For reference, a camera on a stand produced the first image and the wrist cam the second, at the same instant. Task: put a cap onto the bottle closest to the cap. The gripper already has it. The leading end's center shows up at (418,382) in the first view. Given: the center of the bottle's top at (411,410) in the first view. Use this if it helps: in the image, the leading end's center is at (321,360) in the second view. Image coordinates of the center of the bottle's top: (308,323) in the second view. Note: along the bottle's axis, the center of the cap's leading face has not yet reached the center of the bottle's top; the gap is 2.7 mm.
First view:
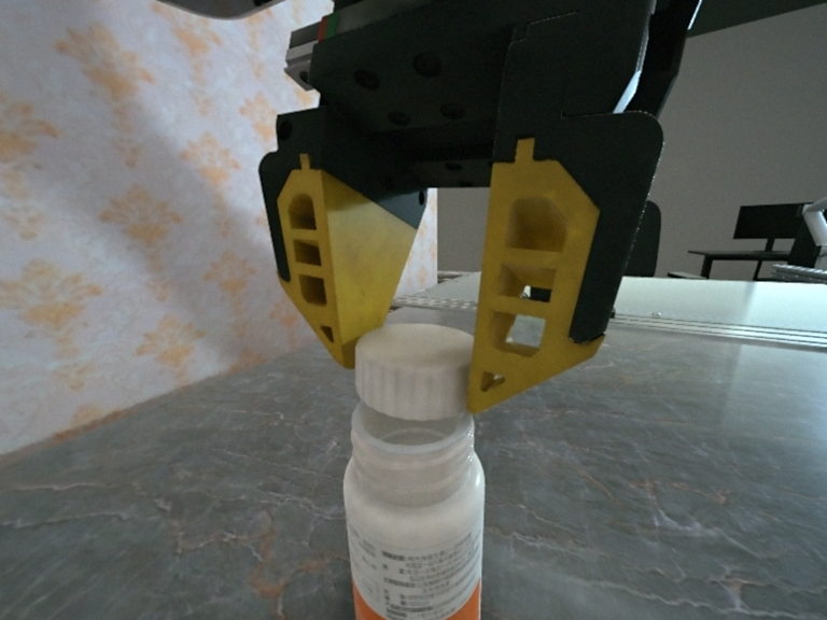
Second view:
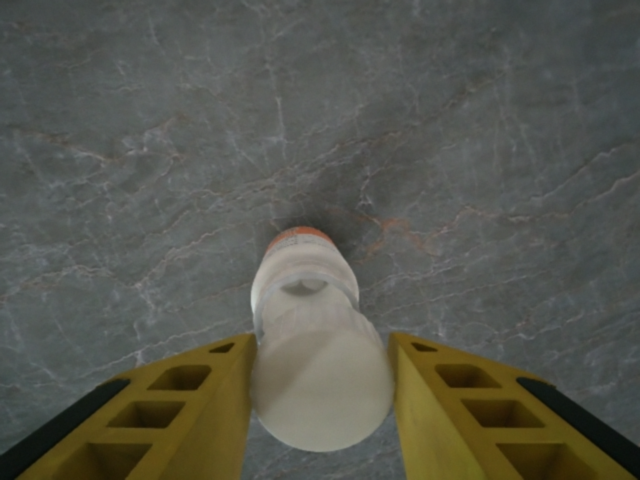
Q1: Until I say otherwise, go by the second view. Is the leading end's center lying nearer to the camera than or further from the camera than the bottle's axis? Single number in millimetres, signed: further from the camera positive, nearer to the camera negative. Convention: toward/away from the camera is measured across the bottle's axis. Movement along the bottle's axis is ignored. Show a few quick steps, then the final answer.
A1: The second view: leading end at (321,360), bottle at (308,323)
The first view: leading end at (418,382), bottle at (411,410)
Let g be the gap along the axis, d the offset away from the second view's camera, and s the offset to the right in the second view
s ≈ 2.9 mm
In the second view it looks 11.9 mm out along the axis: 0.45 g + 0.89 d - 0.03 s = 11.9
In the first view it looks 8.8 mm out along the axis: 0.84 g + 0.49 d + 0.23 s = 8.8
Solving: g = 2.6 mm, d = 12.2 mm
=> 12.2

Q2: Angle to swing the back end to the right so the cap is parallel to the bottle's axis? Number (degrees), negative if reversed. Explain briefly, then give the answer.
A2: Leading end at (321,360)
10 mm back along its center line: (322,380)
If it were straight, that would be at (323,380)
The difference has a component of 1.8 px to the left
At about 3.38 px/mm, that's 1.8 / 3.38 = 0.5 mm
Its back end leans asin(0.5 / 10) = 3° that way, so its leading end points to the right
=> 3
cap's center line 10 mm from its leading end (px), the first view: (419,355)
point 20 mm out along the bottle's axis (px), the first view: (410,347)
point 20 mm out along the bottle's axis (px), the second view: (311,359)
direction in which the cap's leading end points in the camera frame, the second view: [-0.02, -0.19, 0.98]
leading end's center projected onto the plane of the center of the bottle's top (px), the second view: (320,355)
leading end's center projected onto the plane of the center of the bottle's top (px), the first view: (418,389)

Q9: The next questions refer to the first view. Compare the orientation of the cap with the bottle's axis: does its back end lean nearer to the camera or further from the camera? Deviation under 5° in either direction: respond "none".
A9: none
